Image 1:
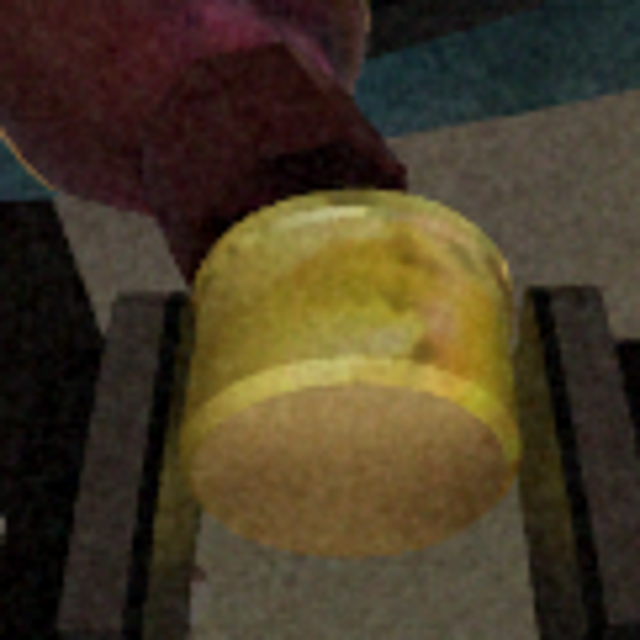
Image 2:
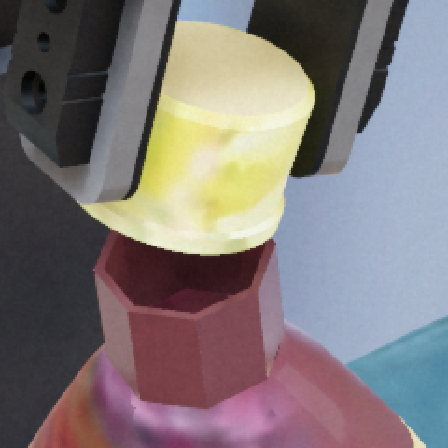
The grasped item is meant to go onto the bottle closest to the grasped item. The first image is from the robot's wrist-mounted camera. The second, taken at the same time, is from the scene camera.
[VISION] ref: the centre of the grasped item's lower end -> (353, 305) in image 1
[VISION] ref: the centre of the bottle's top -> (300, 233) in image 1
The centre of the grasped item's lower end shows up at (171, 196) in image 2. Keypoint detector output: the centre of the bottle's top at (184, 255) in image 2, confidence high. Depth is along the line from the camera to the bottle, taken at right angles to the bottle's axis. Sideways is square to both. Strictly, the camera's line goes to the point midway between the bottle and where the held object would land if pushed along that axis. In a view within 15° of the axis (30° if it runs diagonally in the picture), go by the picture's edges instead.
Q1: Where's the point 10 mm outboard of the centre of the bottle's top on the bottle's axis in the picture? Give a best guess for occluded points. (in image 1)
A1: (336, 290)
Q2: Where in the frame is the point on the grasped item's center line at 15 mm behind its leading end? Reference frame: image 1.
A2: (354, 416)
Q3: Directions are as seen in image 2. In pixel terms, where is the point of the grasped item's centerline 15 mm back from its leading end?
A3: (197, 110)
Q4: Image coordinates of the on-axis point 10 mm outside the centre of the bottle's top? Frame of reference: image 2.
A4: (178, 207)
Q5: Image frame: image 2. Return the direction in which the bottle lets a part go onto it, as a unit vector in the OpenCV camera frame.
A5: [0.08, 0.73, 0.68]
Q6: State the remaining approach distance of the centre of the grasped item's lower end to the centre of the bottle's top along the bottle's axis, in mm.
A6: 13 mm
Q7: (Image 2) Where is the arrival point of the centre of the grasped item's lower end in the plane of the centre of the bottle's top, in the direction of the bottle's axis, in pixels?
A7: (178, 256)
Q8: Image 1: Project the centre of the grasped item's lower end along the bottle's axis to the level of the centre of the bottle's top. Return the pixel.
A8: (307, 233)
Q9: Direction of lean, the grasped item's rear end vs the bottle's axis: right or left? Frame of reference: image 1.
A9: left
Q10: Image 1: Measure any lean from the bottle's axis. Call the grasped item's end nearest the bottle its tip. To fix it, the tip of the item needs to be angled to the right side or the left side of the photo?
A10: It needs to be angled to the left side.
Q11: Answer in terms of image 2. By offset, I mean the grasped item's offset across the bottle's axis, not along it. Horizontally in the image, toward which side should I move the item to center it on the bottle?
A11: The right.
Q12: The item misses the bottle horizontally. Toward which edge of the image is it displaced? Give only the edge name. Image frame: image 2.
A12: left
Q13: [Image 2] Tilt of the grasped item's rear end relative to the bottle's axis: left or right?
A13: right
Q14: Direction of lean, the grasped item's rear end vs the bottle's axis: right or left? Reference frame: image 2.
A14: right
